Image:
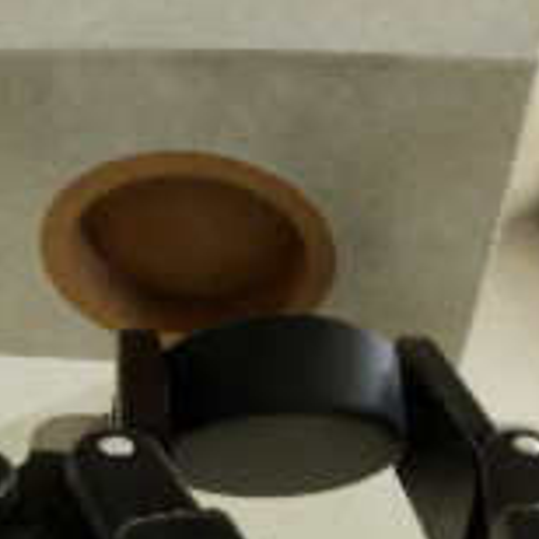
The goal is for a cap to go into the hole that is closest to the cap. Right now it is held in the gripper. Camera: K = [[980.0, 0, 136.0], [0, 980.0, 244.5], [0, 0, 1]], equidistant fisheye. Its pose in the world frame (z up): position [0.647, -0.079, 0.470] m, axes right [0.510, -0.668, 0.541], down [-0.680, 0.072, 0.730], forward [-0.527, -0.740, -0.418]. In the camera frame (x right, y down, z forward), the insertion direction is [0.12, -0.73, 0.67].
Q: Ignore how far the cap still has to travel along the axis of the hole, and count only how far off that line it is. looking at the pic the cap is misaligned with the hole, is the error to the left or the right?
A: to the right
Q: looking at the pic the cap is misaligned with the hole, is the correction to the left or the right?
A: to the left
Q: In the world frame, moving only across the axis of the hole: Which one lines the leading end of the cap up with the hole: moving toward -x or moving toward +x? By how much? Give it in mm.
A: -x, 3.3 mm
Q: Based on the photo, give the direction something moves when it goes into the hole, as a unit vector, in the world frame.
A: [0.21, -0.63, -0.75]
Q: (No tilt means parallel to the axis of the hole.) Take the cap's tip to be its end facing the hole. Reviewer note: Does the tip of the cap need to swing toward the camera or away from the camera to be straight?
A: The tip needs to swing 10° away from the camera.
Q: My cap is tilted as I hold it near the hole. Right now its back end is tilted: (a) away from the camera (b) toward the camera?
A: a
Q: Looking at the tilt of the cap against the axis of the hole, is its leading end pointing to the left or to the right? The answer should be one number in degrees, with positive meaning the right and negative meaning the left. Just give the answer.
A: -6
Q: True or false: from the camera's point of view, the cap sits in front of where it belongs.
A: False
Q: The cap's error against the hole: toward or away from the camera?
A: Away
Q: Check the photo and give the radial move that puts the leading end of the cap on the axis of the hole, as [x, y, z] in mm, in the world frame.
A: [-3.3, 13.1, -11.9]
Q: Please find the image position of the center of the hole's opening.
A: (187, 262)
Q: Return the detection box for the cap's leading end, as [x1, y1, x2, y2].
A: [152, 309, 396, 416]
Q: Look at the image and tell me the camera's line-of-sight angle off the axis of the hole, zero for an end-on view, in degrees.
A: 49 deg
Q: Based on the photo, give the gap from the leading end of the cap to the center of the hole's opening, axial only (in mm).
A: 17.7 mm
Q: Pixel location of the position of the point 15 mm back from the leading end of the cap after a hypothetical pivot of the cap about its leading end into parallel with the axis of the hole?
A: (271, 442)
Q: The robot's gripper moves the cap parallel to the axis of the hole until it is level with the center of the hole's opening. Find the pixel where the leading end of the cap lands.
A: (277, 291)
